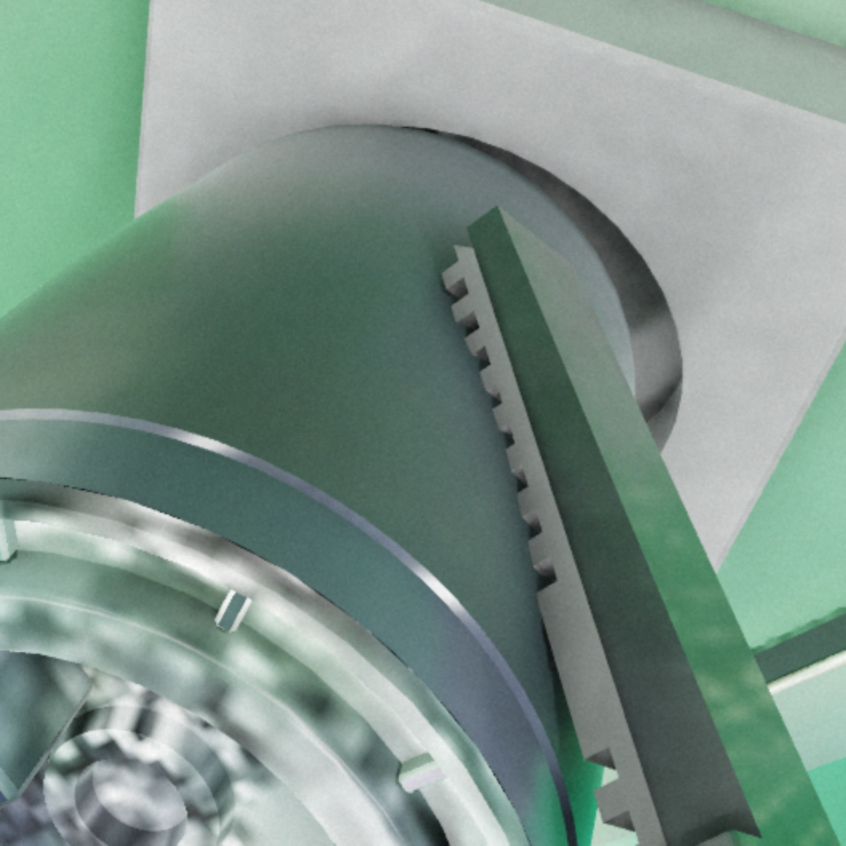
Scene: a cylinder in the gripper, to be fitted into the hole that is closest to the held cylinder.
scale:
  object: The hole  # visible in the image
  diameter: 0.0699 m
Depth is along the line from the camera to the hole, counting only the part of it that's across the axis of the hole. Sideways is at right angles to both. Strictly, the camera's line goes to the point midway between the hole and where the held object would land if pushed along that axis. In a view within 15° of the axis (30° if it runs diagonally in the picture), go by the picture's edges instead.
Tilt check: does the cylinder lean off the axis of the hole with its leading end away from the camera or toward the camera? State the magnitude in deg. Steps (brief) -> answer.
Leading end at (376, 369)
50 mm back along its center line: (258, 579)
If it were straight, that would be at (211, 669)
The difference has a component of 82.5 px toward the camera
At about 5.71 px/mm, that's 82.5 / 5.71 = 14.4 mm
Its tail end leans asin(14.4 / 50) = 17° that way, so its leading end points away from the camera
So: Away, 17 degrees
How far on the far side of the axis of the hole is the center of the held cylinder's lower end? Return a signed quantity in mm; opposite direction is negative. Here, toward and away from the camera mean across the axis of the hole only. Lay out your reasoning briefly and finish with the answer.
Leading end at (376, 369), hole at (432, 346)
Gap along the axis ≈ 9.7 mm
Pushed straight in, it lands at (400, 327)
Its miss has a component of 1.5 px toward the camera
Scale that way ≈ 5.25 px/mm
Offset = 1.5 / 5.25 = 0.3 mm
So: -0.3
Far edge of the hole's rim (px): (353, 490)
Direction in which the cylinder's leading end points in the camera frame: [0.19, -0.30, 0.93]
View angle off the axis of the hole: 42 degrees
